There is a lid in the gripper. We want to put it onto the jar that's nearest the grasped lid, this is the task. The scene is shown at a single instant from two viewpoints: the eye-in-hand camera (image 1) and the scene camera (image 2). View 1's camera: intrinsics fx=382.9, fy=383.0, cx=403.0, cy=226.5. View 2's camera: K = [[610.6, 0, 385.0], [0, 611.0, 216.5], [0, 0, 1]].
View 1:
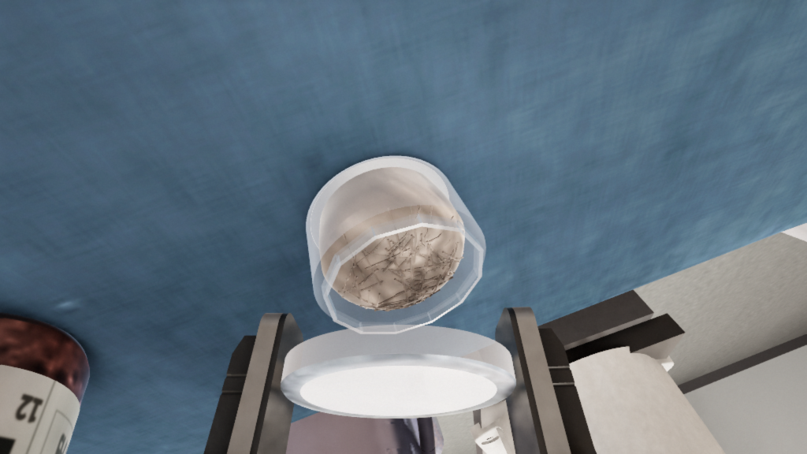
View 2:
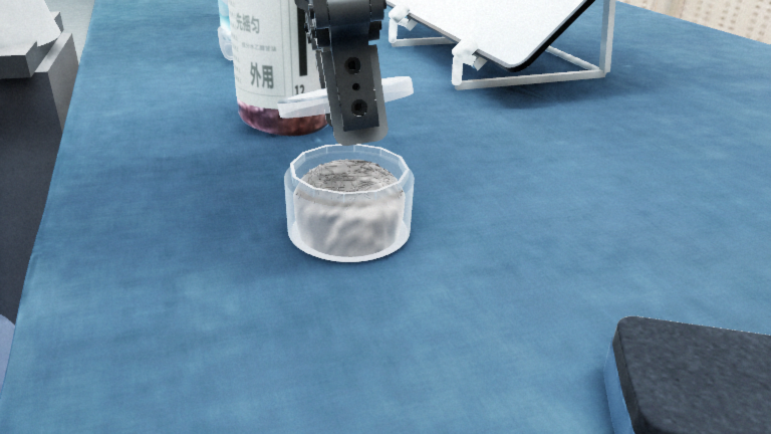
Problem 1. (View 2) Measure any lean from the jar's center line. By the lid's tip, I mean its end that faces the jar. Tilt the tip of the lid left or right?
Left
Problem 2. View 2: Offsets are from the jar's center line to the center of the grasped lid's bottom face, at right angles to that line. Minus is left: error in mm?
-1 mm
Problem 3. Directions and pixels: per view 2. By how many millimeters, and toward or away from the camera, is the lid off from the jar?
10 mm away from the camera.
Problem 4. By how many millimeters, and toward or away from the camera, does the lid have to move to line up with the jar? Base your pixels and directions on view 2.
10 mm toward the camera.
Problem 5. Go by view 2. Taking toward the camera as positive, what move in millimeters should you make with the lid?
10 mm
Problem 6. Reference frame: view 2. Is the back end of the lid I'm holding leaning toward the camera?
No.
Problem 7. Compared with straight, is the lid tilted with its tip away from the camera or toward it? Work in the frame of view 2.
It's tilted with its tip toward the camera.
